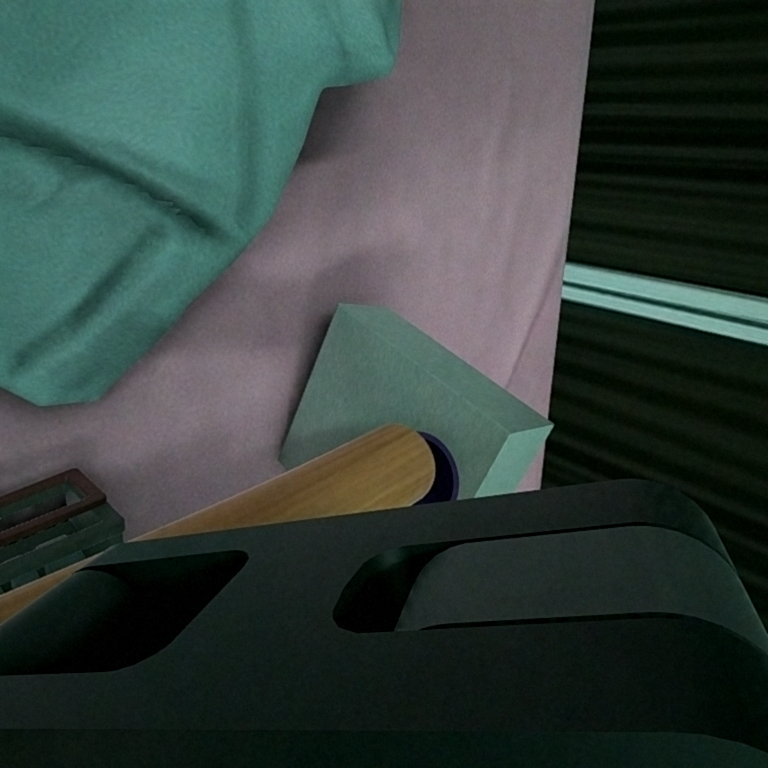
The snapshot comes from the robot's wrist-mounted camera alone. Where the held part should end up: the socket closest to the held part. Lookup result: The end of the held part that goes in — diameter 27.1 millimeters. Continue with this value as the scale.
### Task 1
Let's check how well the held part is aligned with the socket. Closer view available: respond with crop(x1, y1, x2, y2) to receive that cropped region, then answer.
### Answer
crop(180, 260, 540, 620)
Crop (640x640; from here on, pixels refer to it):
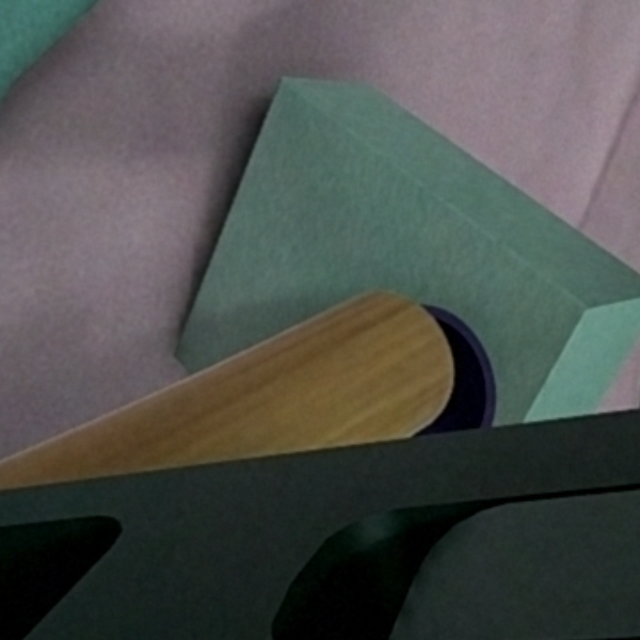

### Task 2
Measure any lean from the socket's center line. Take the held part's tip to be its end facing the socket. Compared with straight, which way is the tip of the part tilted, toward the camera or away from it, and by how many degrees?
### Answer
Away from the camera, 6.7°

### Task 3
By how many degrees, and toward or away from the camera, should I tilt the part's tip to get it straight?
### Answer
6.7 degrees, toward the camera.

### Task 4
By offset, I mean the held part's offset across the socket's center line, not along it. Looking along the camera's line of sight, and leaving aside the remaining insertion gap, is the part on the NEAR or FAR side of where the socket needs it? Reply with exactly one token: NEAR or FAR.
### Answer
NEAR

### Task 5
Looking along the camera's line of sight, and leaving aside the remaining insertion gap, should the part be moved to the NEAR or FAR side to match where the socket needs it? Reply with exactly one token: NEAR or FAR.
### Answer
FAR

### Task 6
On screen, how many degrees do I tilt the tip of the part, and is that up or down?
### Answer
10.0°, down
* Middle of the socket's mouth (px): x=427, y=386
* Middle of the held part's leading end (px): x=392, y=358
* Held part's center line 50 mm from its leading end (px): x=224, y=456
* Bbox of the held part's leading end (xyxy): [332, 289, 457, 427]
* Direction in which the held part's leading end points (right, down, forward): [0.52, -0.18, 0.84]
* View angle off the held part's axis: 34.9°
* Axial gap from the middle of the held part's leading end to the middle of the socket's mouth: 14.2 mm
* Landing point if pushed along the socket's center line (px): x=438, y=348
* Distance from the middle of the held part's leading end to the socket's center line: 8.4 mm
